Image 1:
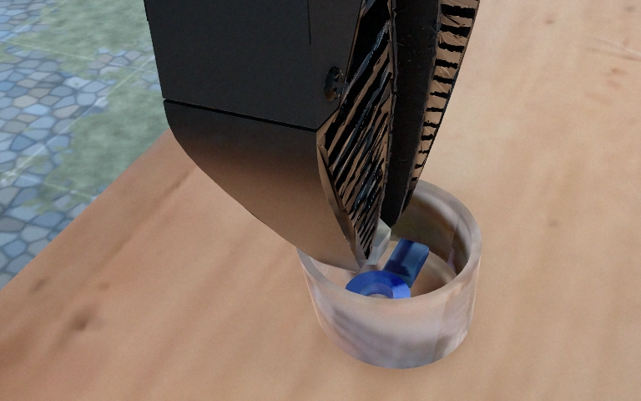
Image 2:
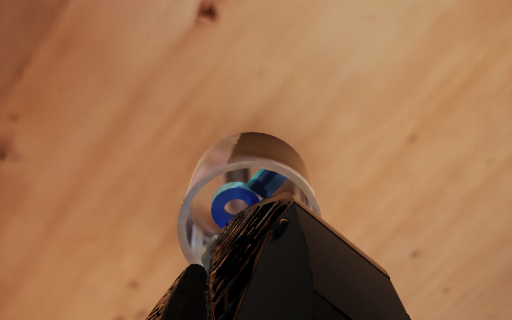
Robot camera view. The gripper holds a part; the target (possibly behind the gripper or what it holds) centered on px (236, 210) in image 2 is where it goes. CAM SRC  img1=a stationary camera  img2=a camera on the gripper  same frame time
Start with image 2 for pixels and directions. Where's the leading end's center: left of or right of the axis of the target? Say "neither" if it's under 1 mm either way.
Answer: Left
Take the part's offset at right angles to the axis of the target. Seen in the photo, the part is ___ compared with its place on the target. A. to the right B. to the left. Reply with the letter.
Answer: B
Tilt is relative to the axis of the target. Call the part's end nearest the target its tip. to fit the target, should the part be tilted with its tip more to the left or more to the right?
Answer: right
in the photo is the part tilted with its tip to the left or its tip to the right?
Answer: left
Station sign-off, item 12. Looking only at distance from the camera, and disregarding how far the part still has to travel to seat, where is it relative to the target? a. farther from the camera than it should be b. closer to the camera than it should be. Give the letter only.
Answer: a
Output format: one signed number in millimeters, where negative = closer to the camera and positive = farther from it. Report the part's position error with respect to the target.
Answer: 2
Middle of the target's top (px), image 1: [376, 294]
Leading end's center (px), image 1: [358, 246]
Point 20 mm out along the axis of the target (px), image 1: [377, 233]
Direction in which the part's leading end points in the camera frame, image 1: [-0.06, 0.78, 0.62]
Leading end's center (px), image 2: [222, 253]
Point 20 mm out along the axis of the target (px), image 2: [239, 245]
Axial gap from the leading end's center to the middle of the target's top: 20 mm
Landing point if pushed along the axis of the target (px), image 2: [220, 217]
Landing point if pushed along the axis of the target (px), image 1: [359, 307]
